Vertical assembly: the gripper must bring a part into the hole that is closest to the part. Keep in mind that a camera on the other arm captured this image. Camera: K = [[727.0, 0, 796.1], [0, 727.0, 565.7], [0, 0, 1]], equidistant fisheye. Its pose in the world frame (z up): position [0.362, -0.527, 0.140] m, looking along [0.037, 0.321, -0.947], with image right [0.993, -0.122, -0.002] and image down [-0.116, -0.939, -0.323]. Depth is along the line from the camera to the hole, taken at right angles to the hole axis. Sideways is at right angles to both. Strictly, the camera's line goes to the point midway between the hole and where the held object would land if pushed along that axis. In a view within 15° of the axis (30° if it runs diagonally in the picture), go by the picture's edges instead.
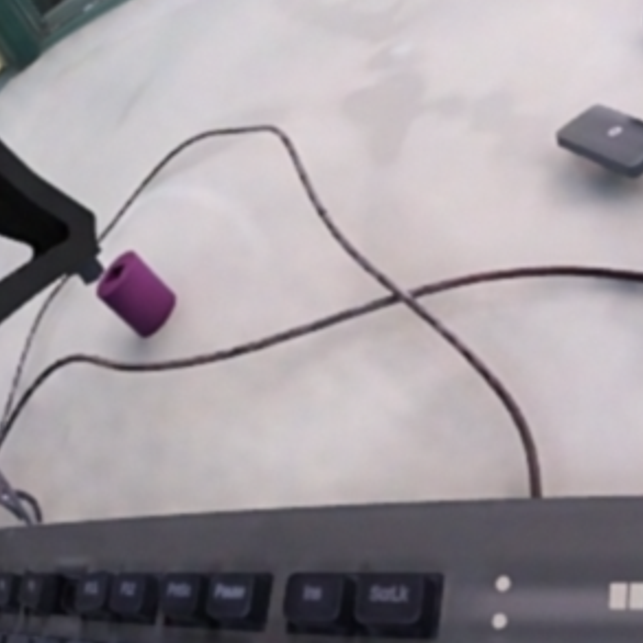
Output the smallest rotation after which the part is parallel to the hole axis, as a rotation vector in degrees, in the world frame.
[9, -1, 0]
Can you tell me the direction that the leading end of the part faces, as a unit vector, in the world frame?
[-0.01, -0.15, -0.99]
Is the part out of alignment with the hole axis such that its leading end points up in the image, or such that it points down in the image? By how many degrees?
down, 7.4 degrees
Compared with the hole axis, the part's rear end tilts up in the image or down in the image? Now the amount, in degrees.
up, 7.4 degrees
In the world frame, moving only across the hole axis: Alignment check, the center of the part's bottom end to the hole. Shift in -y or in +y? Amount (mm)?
+y, 3.7 mm
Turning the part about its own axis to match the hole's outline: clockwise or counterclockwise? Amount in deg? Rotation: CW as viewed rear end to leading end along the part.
Unclear from this view: probably between 12.0 degrees clockwise and 29.0 degrees counterclockwise. A closer look or another angle would help.
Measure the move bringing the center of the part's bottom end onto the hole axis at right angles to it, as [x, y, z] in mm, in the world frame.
[4.7, 3.7, 0.0]
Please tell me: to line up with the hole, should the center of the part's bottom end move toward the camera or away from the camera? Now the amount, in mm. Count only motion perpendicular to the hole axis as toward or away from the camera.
Hard to tell from this view: probably between 10.0 mm toward and 0.0 mm. I'd look again from closer, or from another side.
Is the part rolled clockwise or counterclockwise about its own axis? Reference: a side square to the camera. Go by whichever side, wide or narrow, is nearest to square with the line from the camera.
counterclockwise
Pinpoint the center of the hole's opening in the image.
(115,273)
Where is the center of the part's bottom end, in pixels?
(95,277)
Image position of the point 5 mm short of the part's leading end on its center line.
(88,267)
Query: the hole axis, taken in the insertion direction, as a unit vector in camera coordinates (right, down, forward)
[0.00, 0.32, 0.95]
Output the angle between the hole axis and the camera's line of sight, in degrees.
67.3 degrees
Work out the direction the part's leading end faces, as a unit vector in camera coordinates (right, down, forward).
[0.01, 0.46, 0.89]
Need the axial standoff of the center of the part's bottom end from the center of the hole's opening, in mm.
4.9 mm
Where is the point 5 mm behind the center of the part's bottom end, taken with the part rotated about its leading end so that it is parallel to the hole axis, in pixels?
(87,269)
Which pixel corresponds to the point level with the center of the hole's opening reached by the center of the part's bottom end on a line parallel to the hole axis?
(103,285)
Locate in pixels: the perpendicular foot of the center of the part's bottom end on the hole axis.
(107,265)
